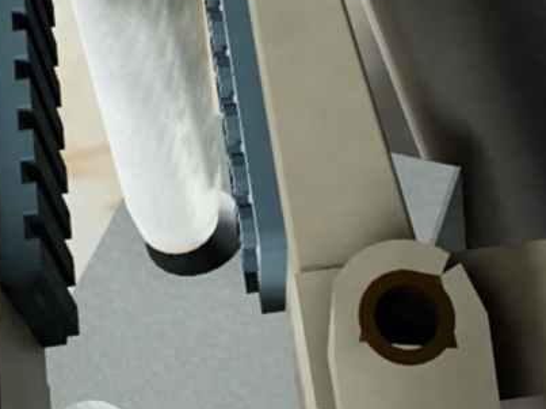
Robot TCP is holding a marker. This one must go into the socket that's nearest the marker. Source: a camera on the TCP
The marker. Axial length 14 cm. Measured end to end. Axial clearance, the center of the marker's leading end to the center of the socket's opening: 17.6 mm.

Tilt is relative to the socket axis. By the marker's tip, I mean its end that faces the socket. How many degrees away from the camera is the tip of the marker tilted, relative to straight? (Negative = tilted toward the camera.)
11°

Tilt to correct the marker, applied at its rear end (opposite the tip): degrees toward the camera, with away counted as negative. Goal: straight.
-11°

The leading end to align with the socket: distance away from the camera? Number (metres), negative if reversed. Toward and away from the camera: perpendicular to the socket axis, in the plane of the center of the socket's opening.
0.0094

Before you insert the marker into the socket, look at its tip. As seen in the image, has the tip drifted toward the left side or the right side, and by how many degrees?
The left side, 4 degrees

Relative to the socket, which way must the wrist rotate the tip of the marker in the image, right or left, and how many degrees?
Right, 4 degrees

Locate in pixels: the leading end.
(177, 217)

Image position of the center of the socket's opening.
(193, 229)

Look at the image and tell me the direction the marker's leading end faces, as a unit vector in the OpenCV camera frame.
[0.07, 0.57, 0.82]

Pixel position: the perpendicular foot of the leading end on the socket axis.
(172, 169)

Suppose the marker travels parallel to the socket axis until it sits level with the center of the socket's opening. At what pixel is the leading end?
(198, 277)

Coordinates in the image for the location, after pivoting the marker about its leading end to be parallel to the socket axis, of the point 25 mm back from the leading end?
(141, 118)

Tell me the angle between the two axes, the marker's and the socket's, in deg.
11
